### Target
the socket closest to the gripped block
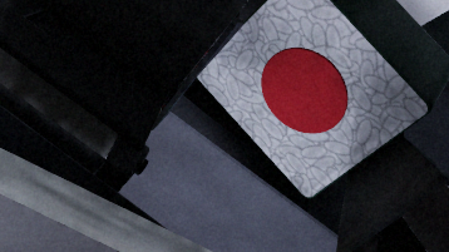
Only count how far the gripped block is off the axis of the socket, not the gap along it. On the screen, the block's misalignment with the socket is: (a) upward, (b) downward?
(b) downward

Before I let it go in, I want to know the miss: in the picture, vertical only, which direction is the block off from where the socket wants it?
Down

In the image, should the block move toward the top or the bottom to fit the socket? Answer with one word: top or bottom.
top

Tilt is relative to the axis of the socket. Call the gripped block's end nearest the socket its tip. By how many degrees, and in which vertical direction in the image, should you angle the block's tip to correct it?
2° up

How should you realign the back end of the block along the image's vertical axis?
Tilt it down

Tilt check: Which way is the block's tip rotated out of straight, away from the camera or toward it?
The tip is rotated 3° away from the camera.

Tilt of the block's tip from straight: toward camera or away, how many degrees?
Away, 3°

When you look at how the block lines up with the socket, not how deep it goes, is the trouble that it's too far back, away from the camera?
No

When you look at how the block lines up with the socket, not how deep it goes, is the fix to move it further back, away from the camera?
Yes

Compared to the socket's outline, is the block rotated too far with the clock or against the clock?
with

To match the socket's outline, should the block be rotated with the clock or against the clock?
against

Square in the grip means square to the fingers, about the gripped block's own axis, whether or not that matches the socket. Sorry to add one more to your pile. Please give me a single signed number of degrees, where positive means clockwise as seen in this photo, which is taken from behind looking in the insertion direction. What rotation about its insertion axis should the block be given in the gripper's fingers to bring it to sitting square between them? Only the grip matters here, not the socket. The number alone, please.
-14
